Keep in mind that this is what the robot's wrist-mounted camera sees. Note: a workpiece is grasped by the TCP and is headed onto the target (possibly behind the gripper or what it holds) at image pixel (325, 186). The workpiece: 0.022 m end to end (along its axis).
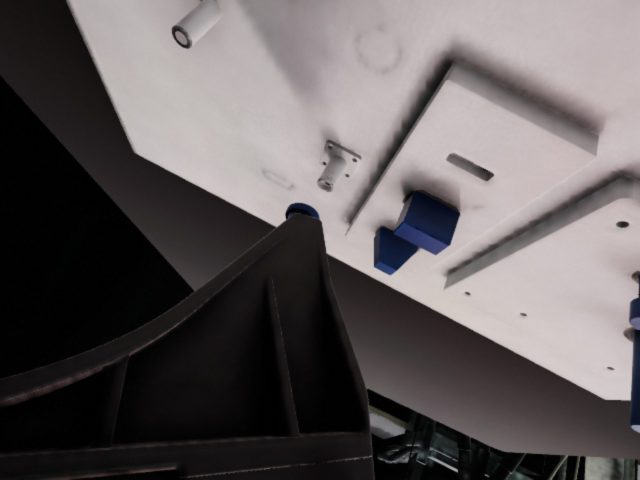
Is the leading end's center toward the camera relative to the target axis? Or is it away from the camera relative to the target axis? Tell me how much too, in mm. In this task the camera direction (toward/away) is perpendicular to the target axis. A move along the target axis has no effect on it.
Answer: Toward, 1 mm

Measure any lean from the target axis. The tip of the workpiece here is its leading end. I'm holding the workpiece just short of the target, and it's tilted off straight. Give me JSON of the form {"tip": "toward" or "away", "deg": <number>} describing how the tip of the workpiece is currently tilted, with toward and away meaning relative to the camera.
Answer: {"tip": "away", "deg": 10}

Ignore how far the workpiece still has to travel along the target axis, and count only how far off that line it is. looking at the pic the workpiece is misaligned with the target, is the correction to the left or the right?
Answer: to the right

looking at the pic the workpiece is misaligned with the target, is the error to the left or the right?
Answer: to the left

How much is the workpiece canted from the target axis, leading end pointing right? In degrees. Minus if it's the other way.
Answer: -7

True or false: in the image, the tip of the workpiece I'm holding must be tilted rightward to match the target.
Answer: True

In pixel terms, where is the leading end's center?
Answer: (303, 214)

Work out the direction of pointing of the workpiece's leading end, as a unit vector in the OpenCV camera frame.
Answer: [0.26, -0.77, 0.58]

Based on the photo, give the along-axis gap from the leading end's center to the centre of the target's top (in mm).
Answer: 18 mm
